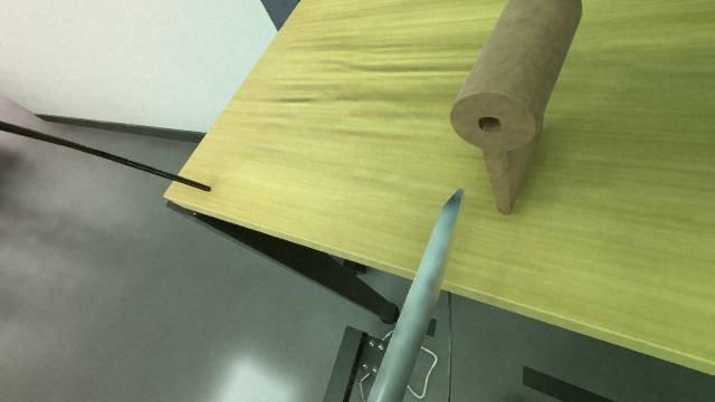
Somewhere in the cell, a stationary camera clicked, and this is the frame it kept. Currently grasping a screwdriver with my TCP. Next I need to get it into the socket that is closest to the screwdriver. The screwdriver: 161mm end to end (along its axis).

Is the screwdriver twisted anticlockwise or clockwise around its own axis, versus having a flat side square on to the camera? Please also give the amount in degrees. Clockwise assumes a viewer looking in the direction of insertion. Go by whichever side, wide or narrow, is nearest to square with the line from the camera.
Anticlockwise, 25 deg
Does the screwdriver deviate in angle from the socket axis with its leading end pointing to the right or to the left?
Left
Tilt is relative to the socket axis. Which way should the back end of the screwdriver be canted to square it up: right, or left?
It should be canted left.
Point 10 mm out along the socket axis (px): (475, 155)
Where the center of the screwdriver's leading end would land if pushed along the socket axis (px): (491, 124)
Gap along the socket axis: 21 mm
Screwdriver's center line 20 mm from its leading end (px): (433, 267)
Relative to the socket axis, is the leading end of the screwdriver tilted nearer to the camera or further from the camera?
Further
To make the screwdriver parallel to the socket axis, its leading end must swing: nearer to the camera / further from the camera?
Nearer
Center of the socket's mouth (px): (489, 124)
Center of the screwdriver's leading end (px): (461, 190)
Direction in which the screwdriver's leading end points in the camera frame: [0.43, -0.83, 0.35]
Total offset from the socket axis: 0 mm
